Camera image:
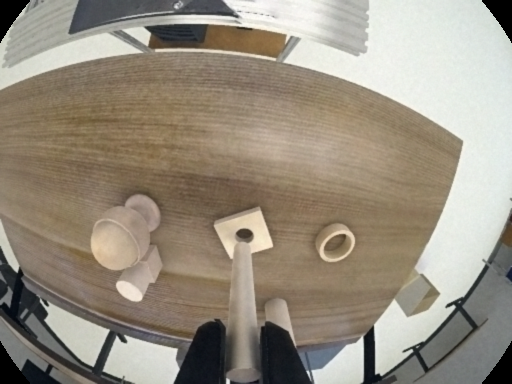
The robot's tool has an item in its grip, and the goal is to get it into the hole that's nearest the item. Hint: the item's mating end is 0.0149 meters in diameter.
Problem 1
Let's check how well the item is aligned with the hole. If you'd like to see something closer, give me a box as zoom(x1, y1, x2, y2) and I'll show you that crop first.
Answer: zoom(200, 210, 300, 310)
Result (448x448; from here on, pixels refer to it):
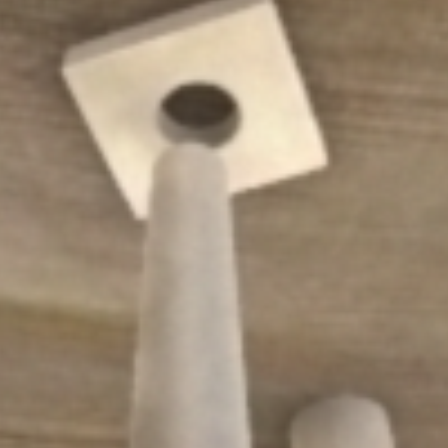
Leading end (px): (189, 175)
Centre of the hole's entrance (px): (198, 118)
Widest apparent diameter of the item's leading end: 76 px
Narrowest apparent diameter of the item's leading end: 66 px
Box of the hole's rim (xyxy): [158, 83, 239, 151]
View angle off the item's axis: 27 degrees
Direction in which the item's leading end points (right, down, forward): [-0.07, -0.19, 0.98]
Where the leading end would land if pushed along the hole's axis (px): (189, 126)
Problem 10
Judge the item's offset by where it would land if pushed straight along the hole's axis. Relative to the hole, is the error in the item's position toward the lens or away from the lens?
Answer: Away from the lens
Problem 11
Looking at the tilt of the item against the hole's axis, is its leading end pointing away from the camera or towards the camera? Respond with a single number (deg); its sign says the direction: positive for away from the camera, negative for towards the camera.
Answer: +10
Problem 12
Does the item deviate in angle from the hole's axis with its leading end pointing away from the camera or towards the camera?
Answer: Away
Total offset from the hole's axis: 2.9 mm
